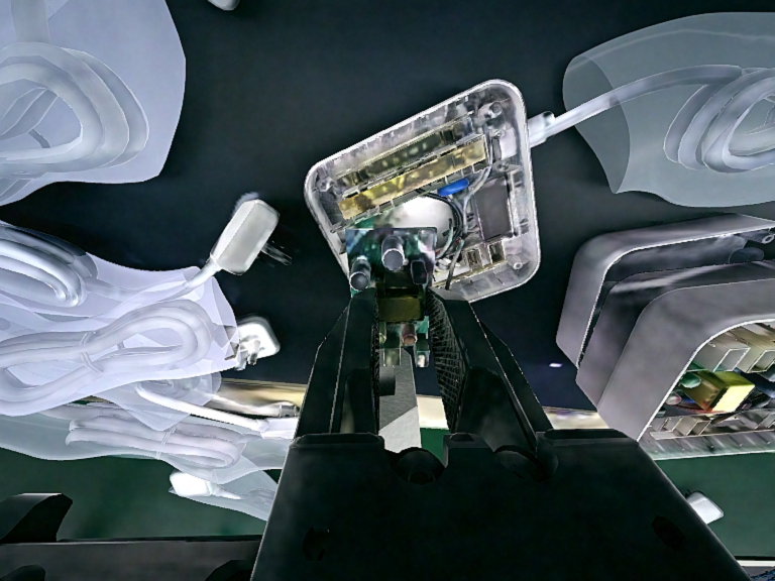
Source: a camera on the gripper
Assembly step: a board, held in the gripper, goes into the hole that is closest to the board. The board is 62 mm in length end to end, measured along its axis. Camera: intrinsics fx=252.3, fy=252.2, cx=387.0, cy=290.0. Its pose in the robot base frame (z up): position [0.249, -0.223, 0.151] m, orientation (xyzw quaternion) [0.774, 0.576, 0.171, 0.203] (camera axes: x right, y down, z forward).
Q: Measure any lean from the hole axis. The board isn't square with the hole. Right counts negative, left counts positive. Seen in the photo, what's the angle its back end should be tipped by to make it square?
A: 6°

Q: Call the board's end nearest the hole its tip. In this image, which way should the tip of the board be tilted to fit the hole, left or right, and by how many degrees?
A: Right, 6 degrees

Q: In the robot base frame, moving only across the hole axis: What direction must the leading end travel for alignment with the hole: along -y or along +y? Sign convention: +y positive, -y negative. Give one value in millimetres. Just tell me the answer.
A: -18.5

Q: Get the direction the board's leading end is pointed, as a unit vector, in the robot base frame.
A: [0.96, -0.27, -0.02]

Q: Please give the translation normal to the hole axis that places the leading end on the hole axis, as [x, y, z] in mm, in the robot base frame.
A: [-3.1, -18.5, -0.3]

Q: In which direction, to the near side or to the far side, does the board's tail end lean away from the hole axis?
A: near side

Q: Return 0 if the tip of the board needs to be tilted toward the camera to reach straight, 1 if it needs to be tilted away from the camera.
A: 0

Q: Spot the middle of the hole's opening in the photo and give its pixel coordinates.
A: [359, 382]

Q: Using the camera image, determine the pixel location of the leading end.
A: [391, 357]

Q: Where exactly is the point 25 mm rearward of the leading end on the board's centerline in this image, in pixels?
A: [392, 316]

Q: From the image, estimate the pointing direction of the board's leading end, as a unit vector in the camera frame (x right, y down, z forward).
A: [0.01, 0.85, 0.53]

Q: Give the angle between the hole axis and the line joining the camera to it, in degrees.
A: 41

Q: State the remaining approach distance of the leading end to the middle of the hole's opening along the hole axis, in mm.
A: 16.1 mm

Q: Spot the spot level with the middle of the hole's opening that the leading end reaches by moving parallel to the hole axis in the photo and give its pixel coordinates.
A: [395, 379]

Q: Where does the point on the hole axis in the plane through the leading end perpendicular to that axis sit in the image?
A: [353, 360]

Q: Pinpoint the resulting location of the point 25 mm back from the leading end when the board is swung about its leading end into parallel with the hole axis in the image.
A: [385, 316]

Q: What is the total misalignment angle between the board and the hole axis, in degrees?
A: 6
